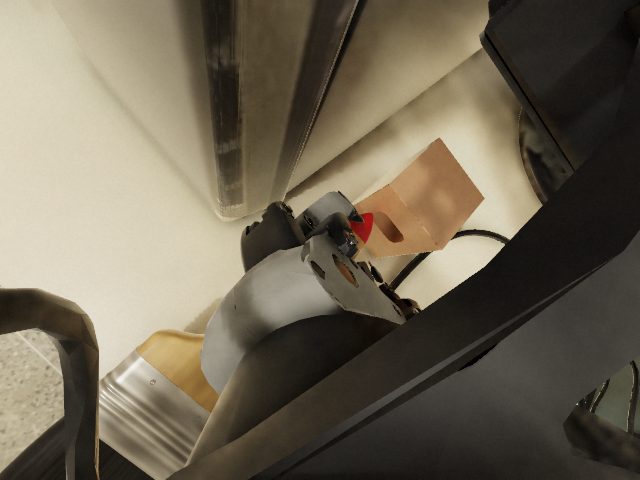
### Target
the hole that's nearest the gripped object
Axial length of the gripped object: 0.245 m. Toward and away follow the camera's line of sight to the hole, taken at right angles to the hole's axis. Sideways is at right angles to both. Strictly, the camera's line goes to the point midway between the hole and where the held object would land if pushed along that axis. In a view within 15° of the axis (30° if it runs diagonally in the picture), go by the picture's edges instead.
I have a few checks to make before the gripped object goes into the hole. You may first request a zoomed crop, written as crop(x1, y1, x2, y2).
crop(330, 150, 450, 270)
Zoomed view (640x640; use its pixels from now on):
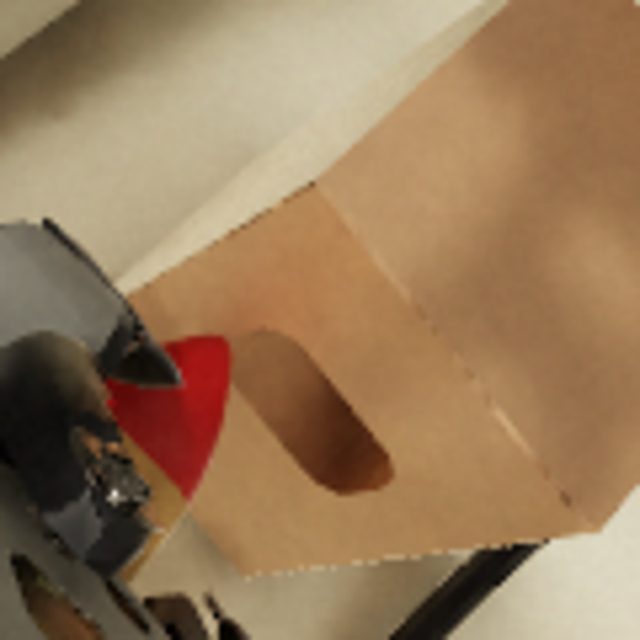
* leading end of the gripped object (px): [221, 341]
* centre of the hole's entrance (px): [304, 414]
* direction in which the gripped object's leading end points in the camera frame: [0.64, -0.69, 0.33]
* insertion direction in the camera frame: [0.70, -0.64, 0.32]
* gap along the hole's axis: 0.9 mm
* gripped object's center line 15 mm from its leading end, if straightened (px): [154, 404]
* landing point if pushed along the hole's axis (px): [225, 337]
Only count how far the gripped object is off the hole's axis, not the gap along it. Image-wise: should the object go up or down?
Down
